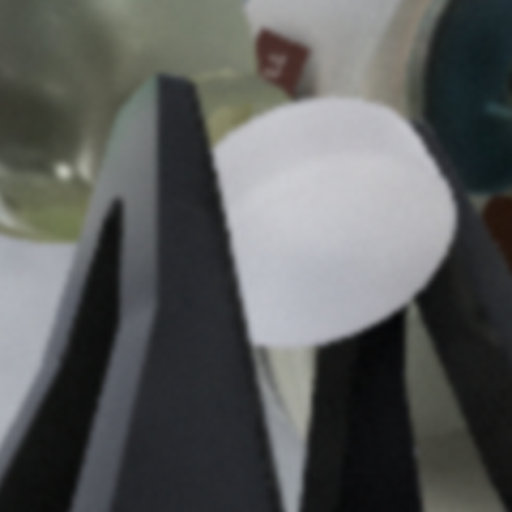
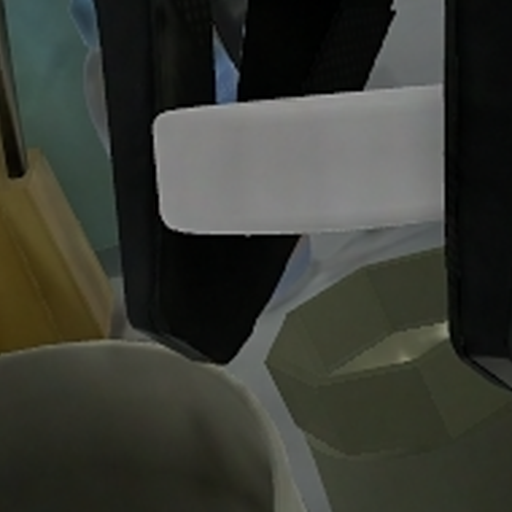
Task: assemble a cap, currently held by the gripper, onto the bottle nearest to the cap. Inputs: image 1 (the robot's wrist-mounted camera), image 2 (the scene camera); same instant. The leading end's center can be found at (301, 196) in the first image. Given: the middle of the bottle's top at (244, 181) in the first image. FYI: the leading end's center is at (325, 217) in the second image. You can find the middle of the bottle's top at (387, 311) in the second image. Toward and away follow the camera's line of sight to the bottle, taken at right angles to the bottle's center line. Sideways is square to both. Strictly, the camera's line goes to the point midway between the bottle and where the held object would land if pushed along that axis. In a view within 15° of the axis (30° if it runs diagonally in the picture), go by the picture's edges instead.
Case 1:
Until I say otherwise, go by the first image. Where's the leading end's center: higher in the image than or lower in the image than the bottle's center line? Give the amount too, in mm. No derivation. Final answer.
Higher, 2.4 mm
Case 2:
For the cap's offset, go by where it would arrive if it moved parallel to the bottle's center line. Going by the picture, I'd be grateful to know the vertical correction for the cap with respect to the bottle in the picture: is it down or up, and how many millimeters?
Down, 2.4 mm
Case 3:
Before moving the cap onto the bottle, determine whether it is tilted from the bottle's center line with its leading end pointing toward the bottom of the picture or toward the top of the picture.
Up
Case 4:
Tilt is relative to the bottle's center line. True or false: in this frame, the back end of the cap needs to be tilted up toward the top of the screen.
True
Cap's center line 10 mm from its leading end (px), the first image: (327, 254)
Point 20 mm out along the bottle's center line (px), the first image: (332, 240)
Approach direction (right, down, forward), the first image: [-0.52, -0.20, 0.83]
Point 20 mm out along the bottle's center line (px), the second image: (304, 136)
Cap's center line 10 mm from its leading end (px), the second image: (315, 114)
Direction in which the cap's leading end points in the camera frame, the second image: [0.10, 1.00, 0.02]
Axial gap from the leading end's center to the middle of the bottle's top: 12.4 mm
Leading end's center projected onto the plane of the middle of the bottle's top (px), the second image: (377, 326)
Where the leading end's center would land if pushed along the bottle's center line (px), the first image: (249, 162)
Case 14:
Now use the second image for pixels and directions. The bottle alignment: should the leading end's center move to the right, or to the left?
Right
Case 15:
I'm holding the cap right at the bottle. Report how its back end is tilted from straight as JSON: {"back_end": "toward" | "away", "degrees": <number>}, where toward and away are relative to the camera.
{"back_end": "away", "degrees": 14}
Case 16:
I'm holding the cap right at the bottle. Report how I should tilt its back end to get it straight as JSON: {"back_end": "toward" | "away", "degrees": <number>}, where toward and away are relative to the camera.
{"back_end": "toward", "degrees": 14}
